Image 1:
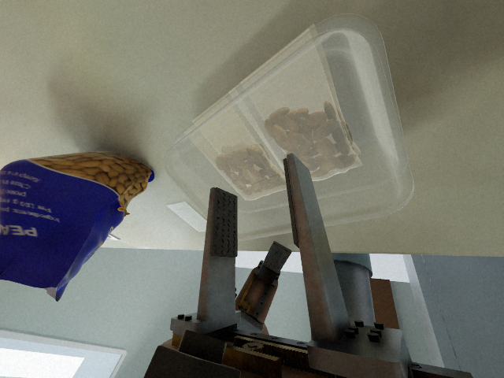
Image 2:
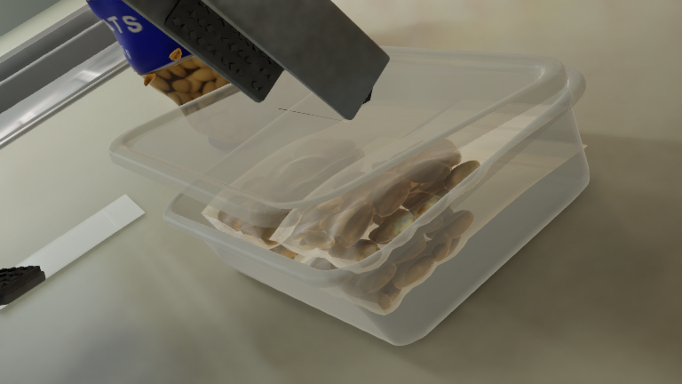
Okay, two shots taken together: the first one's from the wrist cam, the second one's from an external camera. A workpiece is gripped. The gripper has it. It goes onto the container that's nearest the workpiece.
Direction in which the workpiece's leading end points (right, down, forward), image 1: [0.31, -0.60, 0.74]
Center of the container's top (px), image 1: x=270, y=161
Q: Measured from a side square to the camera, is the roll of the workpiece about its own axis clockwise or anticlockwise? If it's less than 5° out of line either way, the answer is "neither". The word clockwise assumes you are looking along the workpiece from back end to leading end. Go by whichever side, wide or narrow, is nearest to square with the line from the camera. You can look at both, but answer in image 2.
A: Anticlockwise
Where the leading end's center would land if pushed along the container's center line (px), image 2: x=332, y=153
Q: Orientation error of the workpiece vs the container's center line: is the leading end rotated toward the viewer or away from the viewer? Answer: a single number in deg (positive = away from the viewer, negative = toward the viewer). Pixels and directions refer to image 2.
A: -0.3
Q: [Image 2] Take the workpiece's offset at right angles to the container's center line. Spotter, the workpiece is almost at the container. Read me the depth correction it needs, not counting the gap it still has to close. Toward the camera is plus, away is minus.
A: +2.1 mm
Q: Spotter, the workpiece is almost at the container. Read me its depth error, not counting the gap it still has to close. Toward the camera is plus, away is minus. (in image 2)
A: -2.1 mm
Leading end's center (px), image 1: x=265, y=178
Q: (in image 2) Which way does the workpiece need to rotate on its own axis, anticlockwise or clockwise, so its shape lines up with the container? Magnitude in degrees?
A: 0.4° clockwise
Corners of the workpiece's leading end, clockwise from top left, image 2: x=95, y=155, x=323, y=50, x=599, y=70, x=291, y=242
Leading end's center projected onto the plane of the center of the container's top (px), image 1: x=269, y=165
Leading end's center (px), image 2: x=312, y=118
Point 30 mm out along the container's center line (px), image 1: x=262, y=188
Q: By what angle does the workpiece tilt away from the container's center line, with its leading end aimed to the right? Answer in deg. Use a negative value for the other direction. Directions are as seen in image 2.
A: -11.1
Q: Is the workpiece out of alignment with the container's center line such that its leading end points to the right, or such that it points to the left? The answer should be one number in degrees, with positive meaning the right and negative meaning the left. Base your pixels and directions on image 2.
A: -11.1
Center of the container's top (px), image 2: x=343, y=149
